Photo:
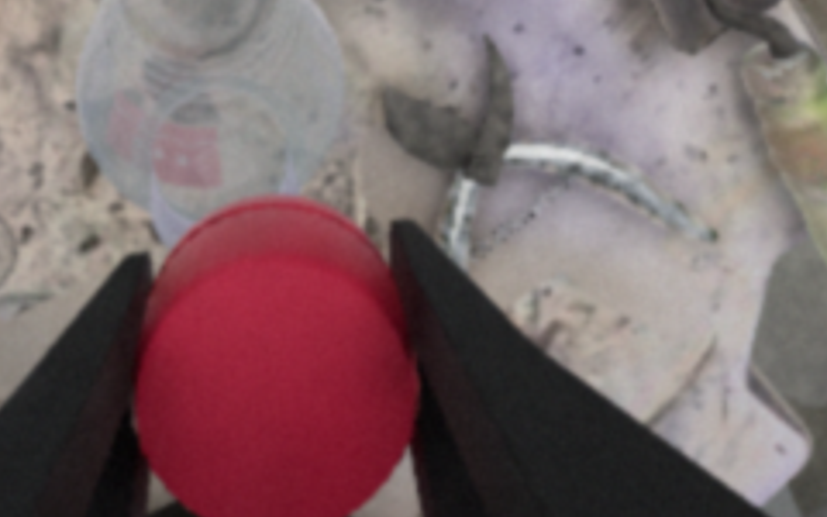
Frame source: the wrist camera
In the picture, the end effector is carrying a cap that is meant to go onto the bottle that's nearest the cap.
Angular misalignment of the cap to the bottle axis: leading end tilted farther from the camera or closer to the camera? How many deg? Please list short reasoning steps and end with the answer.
Leading end at (274, 317)
10 mm back along its center line: (275, 360)
If it were straight, that would be at (284, 369)
The difference has a component of 9.7 px closer to the camera
At about 7.89 px/mm, that's 9.7 / 7.89 = 1.2 mm
Its tail end leans asin(1.2 / 10) = 7° that way, so its leading end points farther from the camera
Final answer: 7° farther
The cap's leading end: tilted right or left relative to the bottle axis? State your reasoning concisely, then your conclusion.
Leading end at (274, 317)
10 mm back along its center line: (275, 360)
If it were straight, that would be at (284, 369)
The difference has a component of 8.3 px left
At about 8.71 px/mm, that's 8.3 / 8.71 = 1.0 mm
Its tail end leans asin(1.0 / 10) = 6° that way, so its leading end points right
Final answer: Right
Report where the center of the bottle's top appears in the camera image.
(225, 199)
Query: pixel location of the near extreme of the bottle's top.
(214, 128)
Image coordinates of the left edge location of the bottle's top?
(150, 214)
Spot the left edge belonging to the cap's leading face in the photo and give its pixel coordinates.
(151, 336)
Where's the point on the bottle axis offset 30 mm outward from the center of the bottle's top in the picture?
(237, 305)
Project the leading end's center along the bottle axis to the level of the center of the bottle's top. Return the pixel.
(252, 195)
